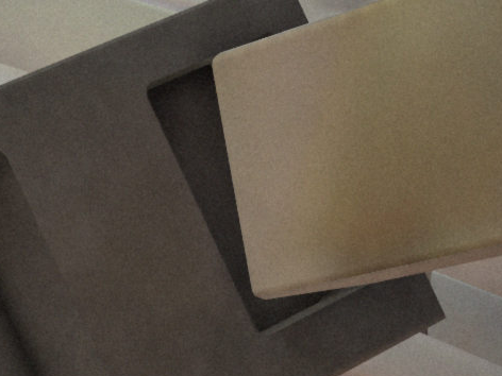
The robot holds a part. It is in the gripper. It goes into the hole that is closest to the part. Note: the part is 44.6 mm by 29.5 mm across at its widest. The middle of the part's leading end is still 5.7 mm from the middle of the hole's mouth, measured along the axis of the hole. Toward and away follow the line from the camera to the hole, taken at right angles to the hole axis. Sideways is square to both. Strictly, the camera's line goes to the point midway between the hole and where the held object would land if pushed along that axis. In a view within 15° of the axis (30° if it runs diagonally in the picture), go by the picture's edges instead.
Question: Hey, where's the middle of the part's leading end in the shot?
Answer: (290, 171)
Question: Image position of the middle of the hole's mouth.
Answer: (268, 181)
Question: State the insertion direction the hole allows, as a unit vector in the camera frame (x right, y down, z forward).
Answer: [-0.55, 0.24, 0.80]
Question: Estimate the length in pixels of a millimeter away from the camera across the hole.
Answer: 4.2
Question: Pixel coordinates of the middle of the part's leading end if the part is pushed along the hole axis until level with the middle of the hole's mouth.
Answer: (271, 180)
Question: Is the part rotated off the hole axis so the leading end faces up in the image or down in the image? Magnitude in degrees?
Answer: Up, 6.2°
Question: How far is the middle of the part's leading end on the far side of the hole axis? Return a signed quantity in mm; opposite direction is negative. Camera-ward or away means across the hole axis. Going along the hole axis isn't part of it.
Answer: 1
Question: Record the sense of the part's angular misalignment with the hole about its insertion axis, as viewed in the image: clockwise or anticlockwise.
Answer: clockwise
